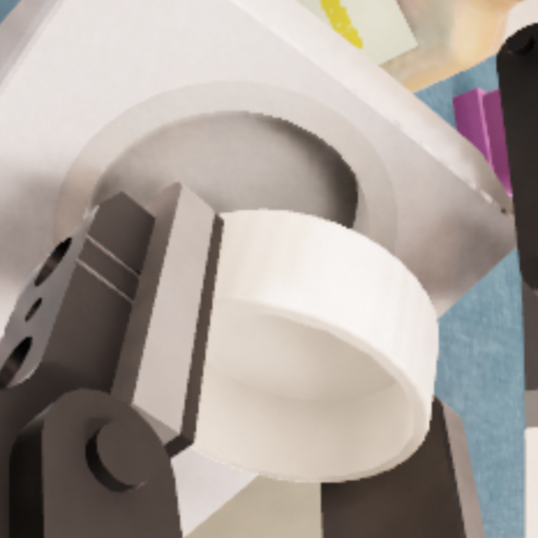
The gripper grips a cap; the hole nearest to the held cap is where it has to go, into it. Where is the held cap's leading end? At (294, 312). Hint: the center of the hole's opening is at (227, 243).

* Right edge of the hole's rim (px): (370, 222)
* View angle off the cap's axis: 51.9°
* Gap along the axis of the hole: 16.7 mm
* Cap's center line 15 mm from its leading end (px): (269, 402)

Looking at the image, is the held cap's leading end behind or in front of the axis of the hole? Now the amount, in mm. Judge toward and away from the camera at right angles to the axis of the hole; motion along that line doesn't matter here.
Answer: Behind, 1.6 mm
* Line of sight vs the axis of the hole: 35.0°
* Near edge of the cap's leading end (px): (273, 202)
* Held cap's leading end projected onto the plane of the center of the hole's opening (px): (280, 243)

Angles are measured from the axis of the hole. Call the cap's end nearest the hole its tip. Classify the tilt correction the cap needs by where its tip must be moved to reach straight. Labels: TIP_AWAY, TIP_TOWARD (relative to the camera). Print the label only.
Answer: TIP_AWAY

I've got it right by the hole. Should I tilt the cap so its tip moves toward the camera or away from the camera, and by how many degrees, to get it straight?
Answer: Tip away from the camera, 9.2°
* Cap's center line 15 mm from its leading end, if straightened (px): (309, 389)
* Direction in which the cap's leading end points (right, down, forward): [0.20, -0.74, 0.64]

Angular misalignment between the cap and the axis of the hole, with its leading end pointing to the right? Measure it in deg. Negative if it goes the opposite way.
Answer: 20.2

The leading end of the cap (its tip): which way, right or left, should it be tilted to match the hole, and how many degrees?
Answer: Left, 20.2°
